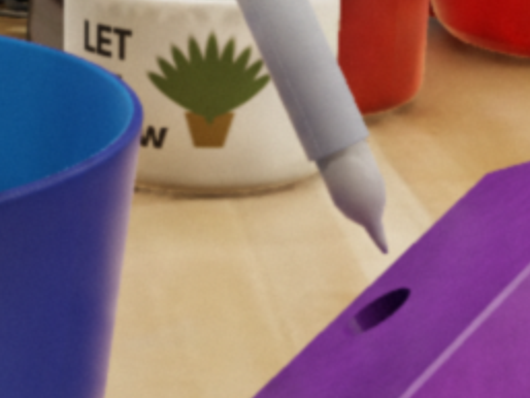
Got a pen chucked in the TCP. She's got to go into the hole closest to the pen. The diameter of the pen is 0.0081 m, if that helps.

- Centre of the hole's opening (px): [376, 311]
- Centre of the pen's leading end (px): [385, 253]
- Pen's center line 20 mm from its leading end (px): [318, 103]
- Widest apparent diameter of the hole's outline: 80 px
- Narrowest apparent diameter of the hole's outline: 22 px
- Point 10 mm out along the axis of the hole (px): [332, 247]
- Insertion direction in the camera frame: [0.56, 0.81, 0.16]
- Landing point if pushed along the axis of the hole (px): [416, 298]
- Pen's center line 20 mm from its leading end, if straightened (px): [294, 118]
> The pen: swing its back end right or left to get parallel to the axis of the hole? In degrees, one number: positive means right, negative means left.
-10.0
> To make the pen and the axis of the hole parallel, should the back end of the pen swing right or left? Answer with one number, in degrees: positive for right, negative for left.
-10.0
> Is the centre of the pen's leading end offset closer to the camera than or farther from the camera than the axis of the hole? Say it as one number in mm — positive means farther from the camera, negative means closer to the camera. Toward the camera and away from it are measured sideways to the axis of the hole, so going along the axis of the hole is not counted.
-4.9
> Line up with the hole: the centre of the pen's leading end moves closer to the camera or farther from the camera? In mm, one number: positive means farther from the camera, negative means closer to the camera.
4.9
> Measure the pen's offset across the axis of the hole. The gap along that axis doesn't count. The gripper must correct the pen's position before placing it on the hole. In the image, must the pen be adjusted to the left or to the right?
To the left
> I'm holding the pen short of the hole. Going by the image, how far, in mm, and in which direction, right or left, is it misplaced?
5.0 mm, right
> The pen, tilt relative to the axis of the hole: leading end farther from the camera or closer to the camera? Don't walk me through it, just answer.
Closer
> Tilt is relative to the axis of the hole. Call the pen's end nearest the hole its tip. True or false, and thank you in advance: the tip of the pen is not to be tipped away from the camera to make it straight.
False
